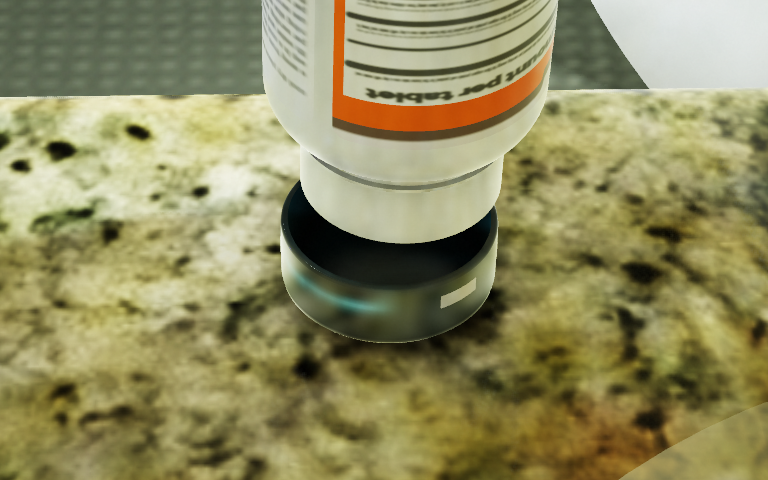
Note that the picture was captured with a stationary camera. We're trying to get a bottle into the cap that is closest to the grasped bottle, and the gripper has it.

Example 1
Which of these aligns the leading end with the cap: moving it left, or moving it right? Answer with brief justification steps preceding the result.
Leading end at (400, 175), cap at (389, 216)
Gap along the axis ≈ 5.3 mm
Pushed straight in, it lands at (400, 197)
Its miss has a component of 10.2 px right
Scale that way ≈ 5.45 px/mm
Offset = 10.2 / 5.45 = 1.9 mm
Final answer: left
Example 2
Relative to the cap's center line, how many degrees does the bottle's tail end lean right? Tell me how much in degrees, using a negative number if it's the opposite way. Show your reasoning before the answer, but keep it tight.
Leading end at (400, 175)
30 mm back along its center line: (407, 44)
If it were straight, that would be at (404, 42)
The difference has a component of 2.7 px right
At about 5.76 px/mm, that's 2.7 / 5.76 = 0.5 mm
Its tail end leans asin(0.5 / 30) = 1° that way, so its leading end points left
Final answer: 1
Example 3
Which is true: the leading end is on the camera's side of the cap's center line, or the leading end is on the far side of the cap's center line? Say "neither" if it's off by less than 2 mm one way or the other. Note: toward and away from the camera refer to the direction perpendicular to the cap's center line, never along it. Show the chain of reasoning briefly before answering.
Leading end at (400, 175), cap at (389, 216)
Gap along the axis ≈ 5.3 mm
Pushed straight in, it lands at (400, 197)
Its miss has a component of 19.3 px away from the camera
Scale that way ≈ 3.56 px/mm
Offset = 19.3 / 3.56 = 5.4 mm
Final answer: far side
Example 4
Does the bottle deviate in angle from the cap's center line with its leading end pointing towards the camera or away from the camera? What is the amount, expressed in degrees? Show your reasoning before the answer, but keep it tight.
If it were straight, the bottle would be seen about 50° from end-on
It's seen about 49° from end-on
Its tail end leans 50 - 49 = 1° towards the camera, so its leading end points away from the camera
Final answer: away, 1 degree
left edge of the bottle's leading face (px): (300, 171)
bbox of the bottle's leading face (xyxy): [300, 111, 501, 243]
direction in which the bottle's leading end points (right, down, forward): [-0.03, 0.74, 0.68]
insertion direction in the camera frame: [-0.02, 0.75, 0.66]
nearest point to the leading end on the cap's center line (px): (390, 194)
